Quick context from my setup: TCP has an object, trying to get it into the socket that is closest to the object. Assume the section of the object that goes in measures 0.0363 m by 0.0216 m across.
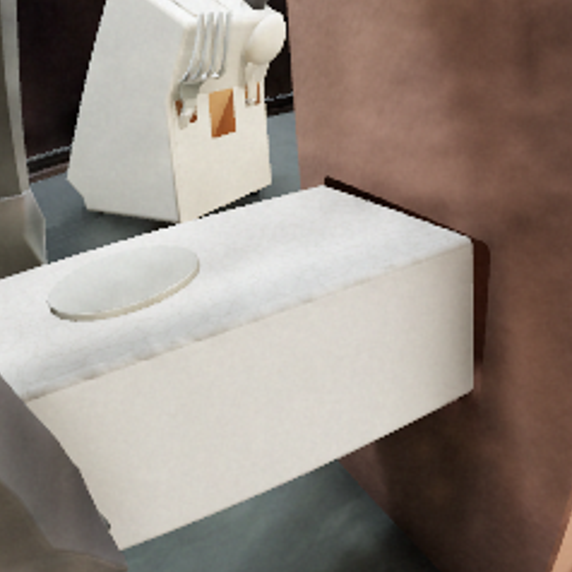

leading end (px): (392, 275)
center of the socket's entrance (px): (393, 281)
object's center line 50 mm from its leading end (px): (47, 397)
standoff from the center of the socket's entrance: 1.3 mm
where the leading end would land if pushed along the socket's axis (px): (399, 273)

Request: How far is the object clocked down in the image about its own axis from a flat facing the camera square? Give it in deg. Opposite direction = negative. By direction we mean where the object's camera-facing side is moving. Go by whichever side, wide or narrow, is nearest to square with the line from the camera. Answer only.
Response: 28

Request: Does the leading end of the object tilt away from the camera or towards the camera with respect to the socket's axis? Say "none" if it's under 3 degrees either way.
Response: none

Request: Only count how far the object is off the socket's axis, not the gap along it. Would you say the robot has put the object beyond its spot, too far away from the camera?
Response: No

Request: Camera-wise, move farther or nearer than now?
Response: Farther

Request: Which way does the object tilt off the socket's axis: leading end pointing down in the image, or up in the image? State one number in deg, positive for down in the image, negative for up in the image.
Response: -1

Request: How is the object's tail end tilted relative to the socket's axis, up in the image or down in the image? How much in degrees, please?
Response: down, 1 degree

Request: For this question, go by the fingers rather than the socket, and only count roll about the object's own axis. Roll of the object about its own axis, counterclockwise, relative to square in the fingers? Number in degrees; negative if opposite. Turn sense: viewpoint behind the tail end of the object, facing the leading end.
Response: 0

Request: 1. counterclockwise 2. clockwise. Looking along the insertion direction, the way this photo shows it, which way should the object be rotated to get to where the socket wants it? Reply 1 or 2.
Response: 2

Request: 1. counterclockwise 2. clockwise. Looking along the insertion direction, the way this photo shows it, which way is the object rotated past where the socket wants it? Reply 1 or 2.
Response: 1
